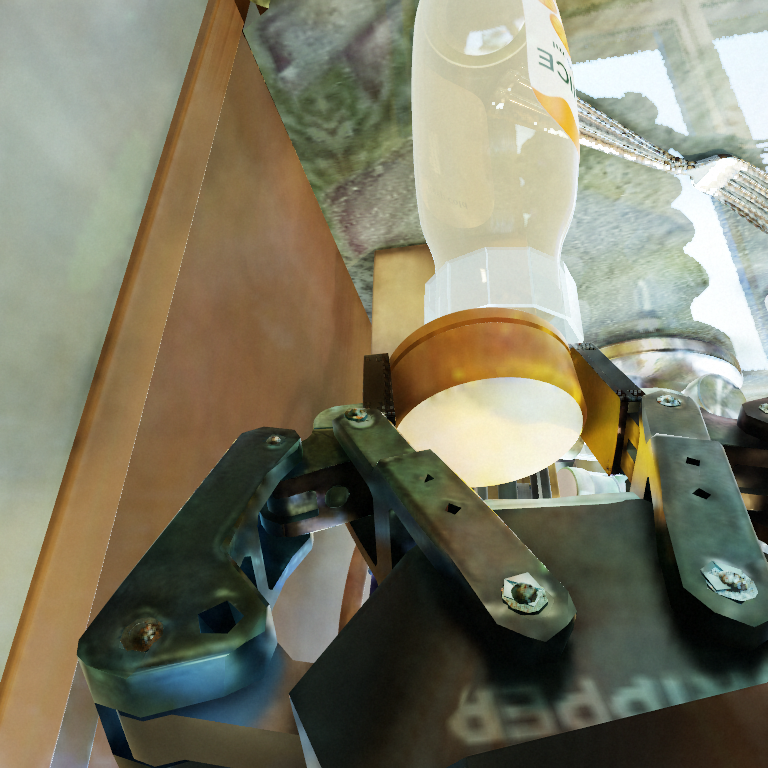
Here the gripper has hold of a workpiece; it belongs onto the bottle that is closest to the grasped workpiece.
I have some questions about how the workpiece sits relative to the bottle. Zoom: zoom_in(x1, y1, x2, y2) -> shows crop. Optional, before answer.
zoom_in(210, 120, 620, 530)
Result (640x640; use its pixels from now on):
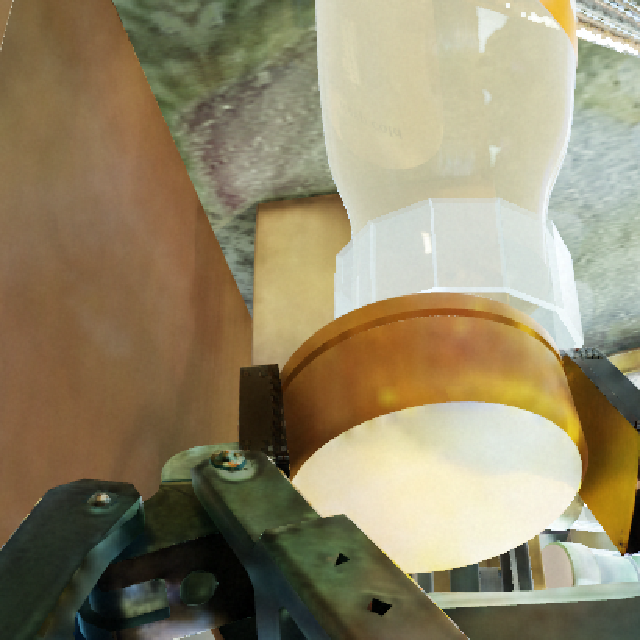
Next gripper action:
Swing the workpiece's back end 7 deg left and 13 deg away from the camera, pivoting on its leading end. Shift the workpiece 7.8 mm right and 3.7 mm away from the camera. Then slide it straight on.
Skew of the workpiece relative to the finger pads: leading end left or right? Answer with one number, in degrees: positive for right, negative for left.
1
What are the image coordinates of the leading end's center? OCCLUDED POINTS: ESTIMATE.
(414, 396)
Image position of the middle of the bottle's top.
(454, 359)
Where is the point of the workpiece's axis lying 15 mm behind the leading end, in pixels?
(427, 457)
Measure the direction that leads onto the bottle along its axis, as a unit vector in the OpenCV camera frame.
[0.03, -0.88, 0.47]
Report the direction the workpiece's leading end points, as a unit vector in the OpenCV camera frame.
[-0.04, -0.74, 0.67]
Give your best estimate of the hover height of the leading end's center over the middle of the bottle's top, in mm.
9.7
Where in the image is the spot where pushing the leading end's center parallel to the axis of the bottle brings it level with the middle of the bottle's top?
(412, 352)
